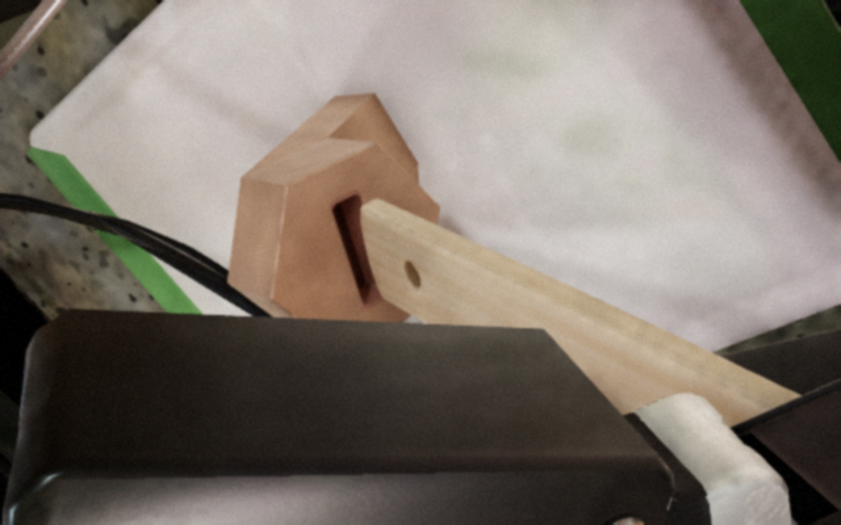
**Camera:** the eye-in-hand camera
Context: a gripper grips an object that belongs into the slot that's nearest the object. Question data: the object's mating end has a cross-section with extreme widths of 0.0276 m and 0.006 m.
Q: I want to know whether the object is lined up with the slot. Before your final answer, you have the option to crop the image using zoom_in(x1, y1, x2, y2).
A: zoom_in(200, 10, 640, 450)
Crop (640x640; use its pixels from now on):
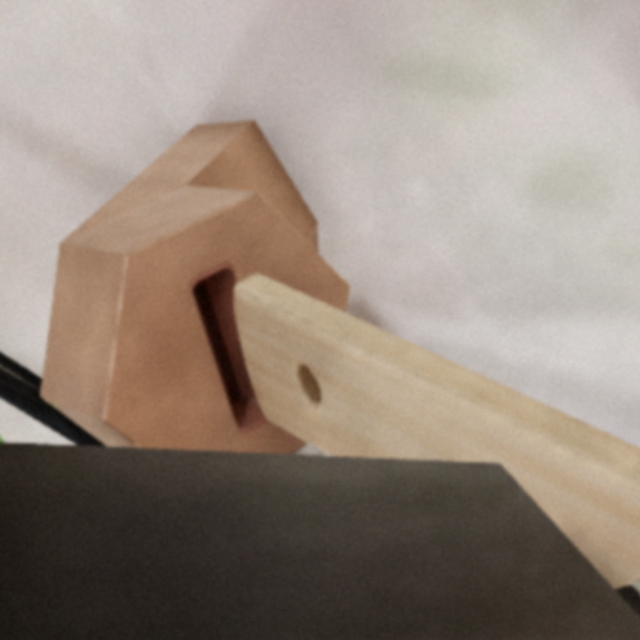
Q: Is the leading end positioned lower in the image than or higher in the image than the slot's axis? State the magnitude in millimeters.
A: 2.0 mm higher
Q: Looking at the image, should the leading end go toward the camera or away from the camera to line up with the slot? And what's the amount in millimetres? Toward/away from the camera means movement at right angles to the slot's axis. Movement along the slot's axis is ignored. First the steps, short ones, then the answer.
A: Leading end at [253, 342], slot at [235, 349]
Gap along the axis ≈ 14.0 mm
Pushed straight in, it lands at [210, 332]
Its miss has a component of 28.0 px toward the camera
Scale that way ≈ 4.4 px/mm
Offset = 28.0 / 4.4 = 6.4 mm
=> 6.4 mm away
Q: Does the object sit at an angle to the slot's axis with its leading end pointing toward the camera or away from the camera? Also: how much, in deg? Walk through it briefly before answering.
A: If it were straight, the object would be seen about 36° from end-on
It's seen about 35° from end-on
Its back end leans 36 - 35 = 1° toward the camera, so its leading end points away from the camera
=> 1 degree away
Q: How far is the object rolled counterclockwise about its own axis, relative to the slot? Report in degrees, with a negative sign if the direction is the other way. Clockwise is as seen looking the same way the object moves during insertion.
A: -1
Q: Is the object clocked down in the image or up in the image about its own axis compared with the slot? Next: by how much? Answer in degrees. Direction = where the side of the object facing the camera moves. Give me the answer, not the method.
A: 1 degree up
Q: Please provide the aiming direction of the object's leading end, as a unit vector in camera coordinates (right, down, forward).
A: [-0.55, -0.28, 0.78]
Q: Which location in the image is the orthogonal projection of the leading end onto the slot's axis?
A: [278, 360]
